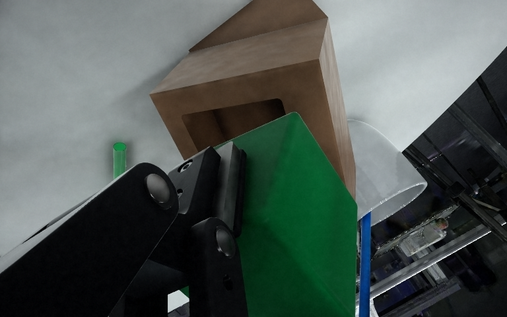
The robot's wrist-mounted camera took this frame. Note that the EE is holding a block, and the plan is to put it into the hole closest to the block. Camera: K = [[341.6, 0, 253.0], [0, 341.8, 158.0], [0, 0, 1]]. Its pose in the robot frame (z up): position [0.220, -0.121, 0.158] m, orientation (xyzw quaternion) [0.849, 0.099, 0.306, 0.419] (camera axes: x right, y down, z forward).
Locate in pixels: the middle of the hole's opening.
[245, 151]
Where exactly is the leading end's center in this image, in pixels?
[275, 179]
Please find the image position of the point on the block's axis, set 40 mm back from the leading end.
[250, 262]
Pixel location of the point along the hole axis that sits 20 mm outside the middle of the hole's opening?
[233, 178]
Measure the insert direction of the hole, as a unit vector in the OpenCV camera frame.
[0.23, -0.62, 0.75]
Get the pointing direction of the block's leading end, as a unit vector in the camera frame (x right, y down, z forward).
[0.24, -0.62, 0.75]
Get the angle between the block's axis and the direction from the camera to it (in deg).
44°
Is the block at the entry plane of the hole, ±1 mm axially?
No
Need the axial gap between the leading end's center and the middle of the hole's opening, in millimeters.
25.7 mm
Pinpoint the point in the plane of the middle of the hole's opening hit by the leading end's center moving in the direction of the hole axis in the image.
[285, 142]
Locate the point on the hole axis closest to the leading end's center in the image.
[230, 187]
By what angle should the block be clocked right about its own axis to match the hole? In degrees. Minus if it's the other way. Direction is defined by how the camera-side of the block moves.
17
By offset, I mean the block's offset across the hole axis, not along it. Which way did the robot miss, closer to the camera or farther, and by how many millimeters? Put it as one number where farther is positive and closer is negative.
-13.3 mm
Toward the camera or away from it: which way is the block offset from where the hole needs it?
Toward
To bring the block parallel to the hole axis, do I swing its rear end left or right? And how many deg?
0°
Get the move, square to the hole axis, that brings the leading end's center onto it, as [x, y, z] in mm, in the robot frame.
[-9.9, -16.5, -9.5]
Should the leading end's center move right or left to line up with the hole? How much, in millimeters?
Left, 16.7 mm
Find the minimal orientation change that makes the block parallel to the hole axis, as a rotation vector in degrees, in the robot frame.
[0, 0, 0]
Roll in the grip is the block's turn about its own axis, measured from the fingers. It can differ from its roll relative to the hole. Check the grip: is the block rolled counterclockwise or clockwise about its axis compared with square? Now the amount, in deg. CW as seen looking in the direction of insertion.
Counterclockwise, 1°
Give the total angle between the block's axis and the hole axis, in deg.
0°
